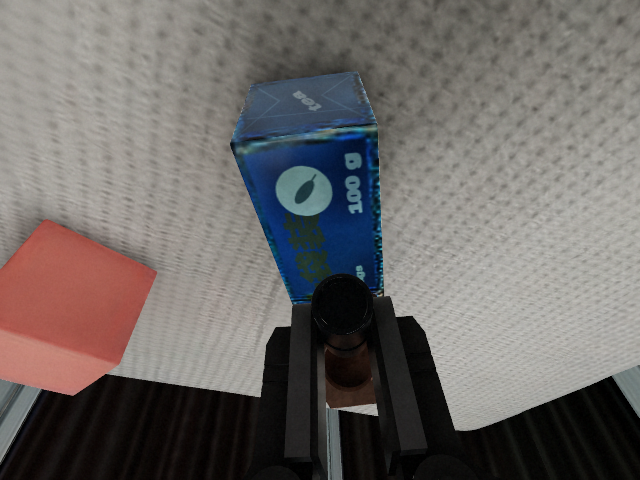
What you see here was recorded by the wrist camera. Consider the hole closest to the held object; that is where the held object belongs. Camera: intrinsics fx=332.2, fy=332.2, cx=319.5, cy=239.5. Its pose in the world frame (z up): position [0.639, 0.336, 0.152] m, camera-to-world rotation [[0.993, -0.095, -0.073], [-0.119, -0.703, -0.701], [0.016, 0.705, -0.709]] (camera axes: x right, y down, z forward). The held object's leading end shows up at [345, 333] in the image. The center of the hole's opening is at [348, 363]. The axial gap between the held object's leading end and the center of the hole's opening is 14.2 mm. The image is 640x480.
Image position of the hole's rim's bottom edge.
[348, 392]
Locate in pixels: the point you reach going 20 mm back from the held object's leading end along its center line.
[344, 322]
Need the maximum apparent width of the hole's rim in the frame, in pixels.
56
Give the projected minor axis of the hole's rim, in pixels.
52
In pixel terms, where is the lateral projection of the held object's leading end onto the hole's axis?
[347, 367]
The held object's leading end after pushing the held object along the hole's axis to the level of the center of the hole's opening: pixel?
[346, 333]
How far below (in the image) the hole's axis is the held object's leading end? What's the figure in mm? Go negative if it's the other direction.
-11
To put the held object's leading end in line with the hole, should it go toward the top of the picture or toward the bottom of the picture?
Down
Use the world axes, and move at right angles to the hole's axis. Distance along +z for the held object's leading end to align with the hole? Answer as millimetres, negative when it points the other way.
9
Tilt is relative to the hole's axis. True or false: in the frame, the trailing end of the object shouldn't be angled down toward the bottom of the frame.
False
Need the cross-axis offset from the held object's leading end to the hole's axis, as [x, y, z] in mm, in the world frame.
[-0.3, -5.4, 9.5]
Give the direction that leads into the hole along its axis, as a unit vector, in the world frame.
[0.00, -0.87, -0.49]
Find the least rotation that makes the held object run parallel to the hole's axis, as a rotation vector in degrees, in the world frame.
[9, -1, 1]
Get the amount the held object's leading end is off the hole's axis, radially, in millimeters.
11
